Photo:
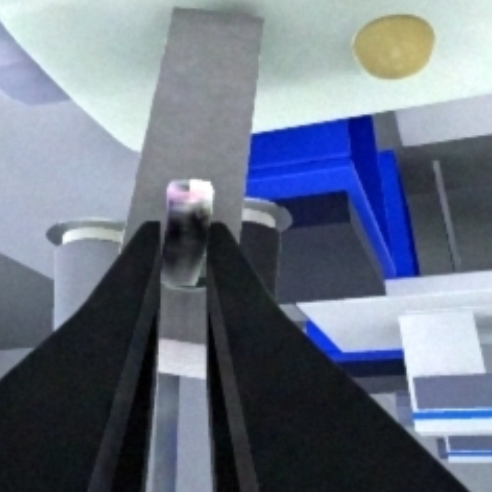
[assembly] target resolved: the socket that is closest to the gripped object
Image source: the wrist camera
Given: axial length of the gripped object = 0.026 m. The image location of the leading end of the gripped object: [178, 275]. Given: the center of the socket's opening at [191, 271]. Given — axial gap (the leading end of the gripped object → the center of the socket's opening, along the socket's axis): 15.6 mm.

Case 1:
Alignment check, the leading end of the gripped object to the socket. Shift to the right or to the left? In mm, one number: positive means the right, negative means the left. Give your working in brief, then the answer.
Leading end at [178, 275], socket at [191, 271]
Gap along the axis ≈ 15.6 mm
Pushed straight in, it lands at [177, 297]
Its miss has a component of 12.0 px to the left
Scale that way ≈ 4.69 px/mm
Offset = 12.0 / 4.69 = 2.6 mm
=> 2.6
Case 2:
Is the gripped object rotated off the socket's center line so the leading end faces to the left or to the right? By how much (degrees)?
Left, 2°
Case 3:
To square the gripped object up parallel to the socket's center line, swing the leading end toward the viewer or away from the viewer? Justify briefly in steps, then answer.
Leading end at [178, 275]
20 mm back along its center line: [187, 212]
If it were straight, that would be at [181, 239]
The difference has a component of 28.9 px away from the viewer
At about 5.82 px/mm, that's 28.9 / 5.82 = 5.0 mm
Its back end leans asin(5.0 / 20) = 14° that way, so its leading end points toward the viewer
=> Away
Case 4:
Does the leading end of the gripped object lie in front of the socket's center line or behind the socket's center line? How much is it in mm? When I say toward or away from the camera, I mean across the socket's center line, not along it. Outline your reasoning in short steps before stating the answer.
Leading end at [178, 275], socket at [191, 271]
Gap along the axis ≈ 15.6 mm
Pushed straight in, it lands at [177, 297]
Its miss has a component of 27.2 px toward the viewer
Scale that way ≈ 4.78 px/mm
Offset = 27.2 / 4.78 = 5.7 mm
=> In front, 5.7 mm
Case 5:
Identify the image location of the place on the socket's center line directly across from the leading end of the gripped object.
[194, 247]
